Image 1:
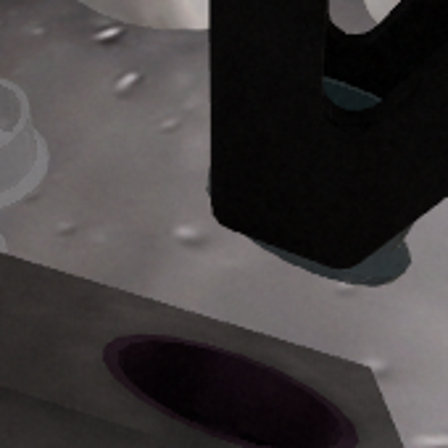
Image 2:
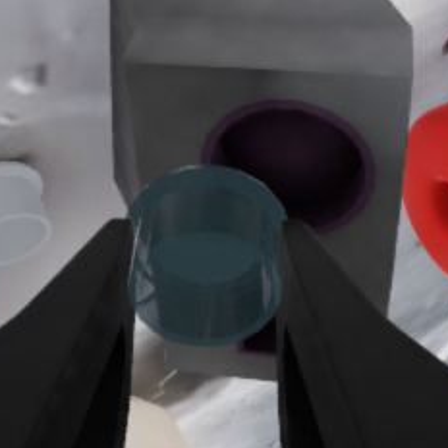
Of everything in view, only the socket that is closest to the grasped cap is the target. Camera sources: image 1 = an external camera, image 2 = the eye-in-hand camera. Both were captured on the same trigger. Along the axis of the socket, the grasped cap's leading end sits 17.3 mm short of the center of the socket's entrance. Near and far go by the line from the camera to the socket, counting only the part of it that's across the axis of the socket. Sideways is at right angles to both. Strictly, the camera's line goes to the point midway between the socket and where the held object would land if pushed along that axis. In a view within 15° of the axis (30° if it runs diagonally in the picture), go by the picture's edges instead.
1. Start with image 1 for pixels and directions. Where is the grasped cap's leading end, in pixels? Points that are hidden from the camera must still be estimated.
[302, 224]

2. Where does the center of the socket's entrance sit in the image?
[228, 392]

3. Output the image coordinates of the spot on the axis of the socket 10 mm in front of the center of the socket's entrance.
[261, 305]

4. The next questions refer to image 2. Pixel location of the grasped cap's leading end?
[206, 231]

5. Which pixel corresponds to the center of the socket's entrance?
[287, 172]

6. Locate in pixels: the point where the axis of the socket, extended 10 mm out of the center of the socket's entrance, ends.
[278, 215]

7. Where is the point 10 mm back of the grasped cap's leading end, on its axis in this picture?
[205, 277]

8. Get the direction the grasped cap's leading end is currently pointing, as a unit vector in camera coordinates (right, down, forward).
[0.03, -0.45, 0.89]

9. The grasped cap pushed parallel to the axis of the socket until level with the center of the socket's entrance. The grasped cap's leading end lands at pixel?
[229, 156]

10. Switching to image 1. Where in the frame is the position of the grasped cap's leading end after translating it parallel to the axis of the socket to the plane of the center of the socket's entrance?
[247, 369]

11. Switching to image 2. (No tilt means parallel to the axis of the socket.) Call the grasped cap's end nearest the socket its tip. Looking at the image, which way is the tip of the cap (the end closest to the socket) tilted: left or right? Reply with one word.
left

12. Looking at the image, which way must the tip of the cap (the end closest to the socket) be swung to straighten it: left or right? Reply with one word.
right

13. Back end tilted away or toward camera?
toward

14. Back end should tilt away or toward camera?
away

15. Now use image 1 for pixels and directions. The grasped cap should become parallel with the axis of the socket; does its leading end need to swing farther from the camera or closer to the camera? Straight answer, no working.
closer
